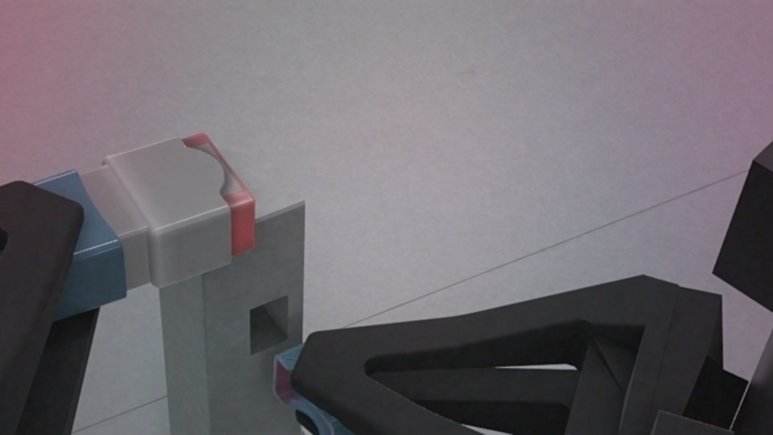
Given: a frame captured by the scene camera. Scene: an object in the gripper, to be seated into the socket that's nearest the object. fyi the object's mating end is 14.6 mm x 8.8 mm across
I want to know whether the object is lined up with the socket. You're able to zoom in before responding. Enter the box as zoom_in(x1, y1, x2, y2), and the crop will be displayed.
zoom_in(210, 215, 430, 435)
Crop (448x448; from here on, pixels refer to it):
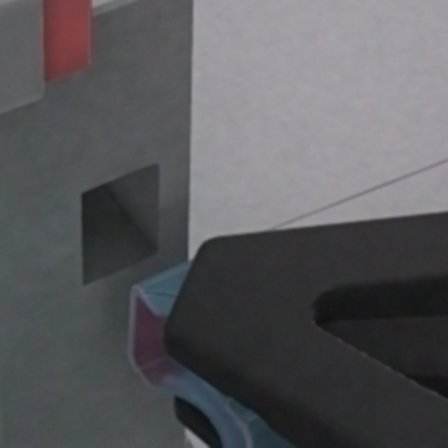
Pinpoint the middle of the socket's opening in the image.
(120, 224)
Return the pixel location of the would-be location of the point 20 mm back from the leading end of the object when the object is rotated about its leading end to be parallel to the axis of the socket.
(255, 430)
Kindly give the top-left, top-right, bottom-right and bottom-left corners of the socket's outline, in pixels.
(80, 193), (159, 160), (158, 254), (82, 286)
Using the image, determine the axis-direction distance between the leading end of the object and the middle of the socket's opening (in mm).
11 mm
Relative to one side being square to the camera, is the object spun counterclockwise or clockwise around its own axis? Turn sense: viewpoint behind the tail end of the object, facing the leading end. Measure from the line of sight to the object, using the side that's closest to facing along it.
Clockwise
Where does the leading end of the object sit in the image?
(161, 303)
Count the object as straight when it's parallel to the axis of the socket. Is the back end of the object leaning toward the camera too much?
No
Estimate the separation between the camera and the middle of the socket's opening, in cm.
34.1 cm
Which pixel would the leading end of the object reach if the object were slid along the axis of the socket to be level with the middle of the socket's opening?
(111, 235)
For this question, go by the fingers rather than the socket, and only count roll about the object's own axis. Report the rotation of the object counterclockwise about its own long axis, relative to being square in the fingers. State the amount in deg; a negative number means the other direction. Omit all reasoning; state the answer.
-1
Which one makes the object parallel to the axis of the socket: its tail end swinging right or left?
Left
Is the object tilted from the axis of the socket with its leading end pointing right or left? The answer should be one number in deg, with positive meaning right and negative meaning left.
-2
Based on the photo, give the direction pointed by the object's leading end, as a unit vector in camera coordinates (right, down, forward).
[-0.59, -0.63, 0.51]
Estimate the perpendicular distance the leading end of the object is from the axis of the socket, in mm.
2 mm
